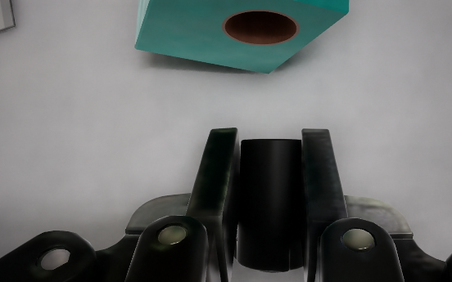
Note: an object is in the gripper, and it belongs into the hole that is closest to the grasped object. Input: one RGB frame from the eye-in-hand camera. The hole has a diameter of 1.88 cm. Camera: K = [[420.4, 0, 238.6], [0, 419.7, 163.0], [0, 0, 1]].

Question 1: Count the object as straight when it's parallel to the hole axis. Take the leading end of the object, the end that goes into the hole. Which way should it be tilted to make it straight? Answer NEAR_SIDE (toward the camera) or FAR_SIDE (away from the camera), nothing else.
FAR_SIDE
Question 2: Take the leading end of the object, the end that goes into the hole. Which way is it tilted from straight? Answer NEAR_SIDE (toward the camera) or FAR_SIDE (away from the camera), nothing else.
NEAR_SIDE
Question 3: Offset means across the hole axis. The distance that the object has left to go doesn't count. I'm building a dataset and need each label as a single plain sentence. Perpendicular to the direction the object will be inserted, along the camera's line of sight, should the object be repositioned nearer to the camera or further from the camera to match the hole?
It should be repositioned nearer to the camera.
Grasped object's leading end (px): [272, 139]
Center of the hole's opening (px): [260, 29]
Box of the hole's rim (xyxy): [224, 11, 296, 44]
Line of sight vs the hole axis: 64 degrees
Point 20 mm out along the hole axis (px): [257, 102]
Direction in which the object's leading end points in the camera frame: [0.00, -1.00, -0.03]
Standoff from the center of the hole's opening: 29 mm
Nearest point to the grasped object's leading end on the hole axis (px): [255, 135]
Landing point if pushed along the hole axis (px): [276, 35]
